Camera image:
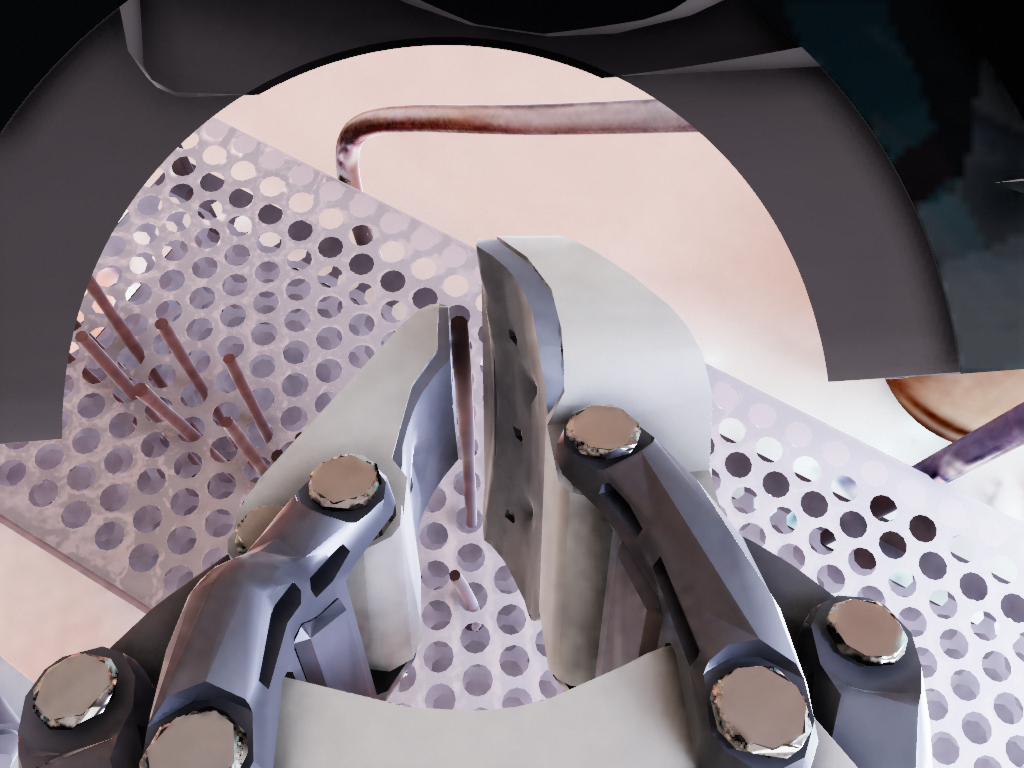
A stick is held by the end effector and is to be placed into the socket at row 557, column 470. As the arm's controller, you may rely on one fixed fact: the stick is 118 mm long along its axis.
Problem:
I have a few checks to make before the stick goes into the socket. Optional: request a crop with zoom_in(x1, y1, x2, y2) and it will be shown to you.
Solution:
zoom_in(390, 440, 560, 610)
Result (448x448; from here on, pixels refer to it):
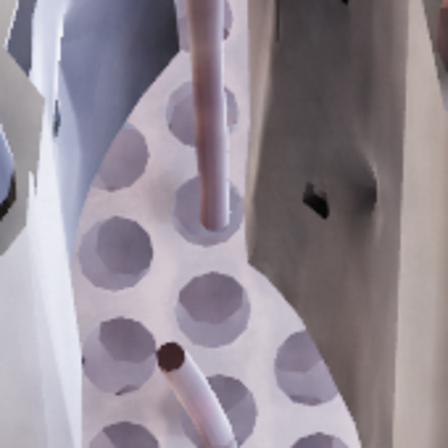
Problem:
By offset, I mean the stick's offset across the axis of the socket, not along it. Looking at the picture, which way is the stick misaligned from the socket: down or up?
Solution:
Up
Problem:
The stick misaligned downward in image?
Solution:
No
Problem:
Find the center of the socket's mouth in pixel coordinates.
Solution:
x=213, y=310
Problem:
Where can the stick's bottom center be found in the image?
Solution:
x=214, y=216
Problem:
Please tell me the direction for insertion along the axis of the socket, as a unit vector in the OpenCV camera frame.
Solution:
[-0.03, 0.40, 0.92]
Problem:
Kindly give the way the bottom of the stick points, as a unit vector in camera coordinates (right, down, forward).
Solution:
[-0.03, 0.40, 0.91]
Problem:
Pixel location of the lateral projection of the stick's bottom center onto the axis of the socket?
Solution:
x=212, y=301
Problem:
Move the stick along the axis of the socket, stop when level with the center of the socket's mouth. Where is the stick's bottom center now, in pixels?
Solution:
x=215, y=226
